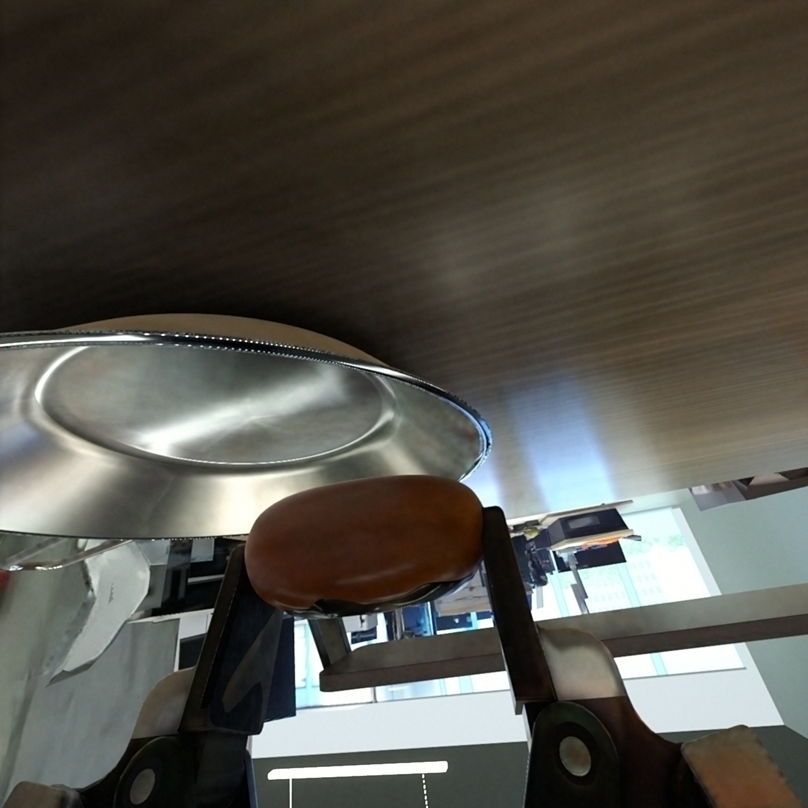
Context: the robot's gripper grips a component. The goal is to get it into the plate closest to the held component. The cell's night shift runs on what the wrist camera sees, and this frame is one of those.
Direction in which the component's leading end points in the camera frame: [-0.14, -0.91, 0.39]
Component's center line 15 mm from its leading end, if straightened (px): (373, 550)
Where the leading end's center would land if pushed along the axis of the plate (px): (366, 480)
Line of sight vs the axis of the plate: 75°
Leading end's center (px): (368, 495)
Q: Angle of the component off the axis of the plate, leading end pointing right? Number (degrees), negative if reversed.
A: -1
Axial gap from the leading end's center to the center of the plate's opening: 4.3 mm
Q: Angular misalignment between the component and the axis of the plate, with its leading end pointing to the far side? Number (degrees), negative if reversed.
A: -4
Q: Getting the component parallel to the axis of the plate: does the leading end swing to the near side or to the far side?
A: Far side
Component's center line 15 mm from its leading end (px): (373, 551)
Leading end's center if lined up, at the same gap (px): (240, 508)
